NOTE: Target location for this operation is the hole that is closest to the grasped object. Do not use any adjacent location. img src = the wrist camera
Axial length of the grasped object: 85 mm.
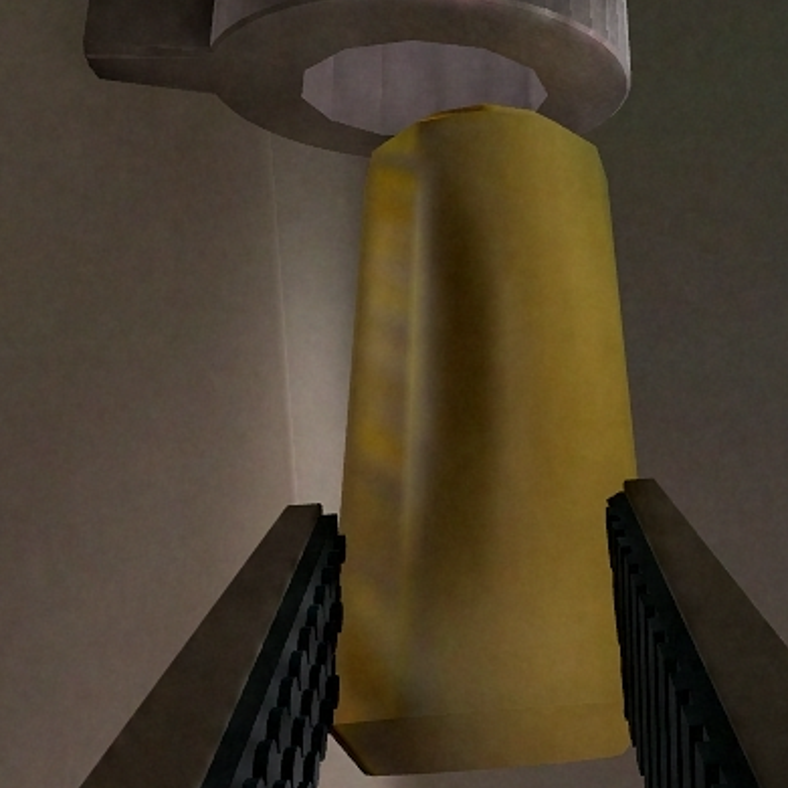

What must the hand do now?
Tilt the grasped object's back end 15° further from the camera, pivoting on its leading end. Shift the grasped object 10.1 mm to the left and 2.3 mm nearer to the camera. Then slide it straight in.
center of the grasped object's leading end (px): (486, 157)
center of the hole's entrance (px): (426, 96)
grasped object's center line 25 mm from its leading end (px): (488, 293)
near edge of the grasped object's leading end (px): (490, 98)
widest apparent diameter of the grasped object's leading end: 193 px
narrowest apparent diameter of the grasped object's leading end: 107 px
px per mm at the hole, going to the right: 6.0
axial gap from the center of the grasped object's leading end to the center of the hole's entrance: 10.2 mm
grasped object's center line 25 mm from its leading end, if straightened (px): (488, 305)
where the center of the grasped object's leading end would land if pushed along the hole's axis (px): (486, 102)
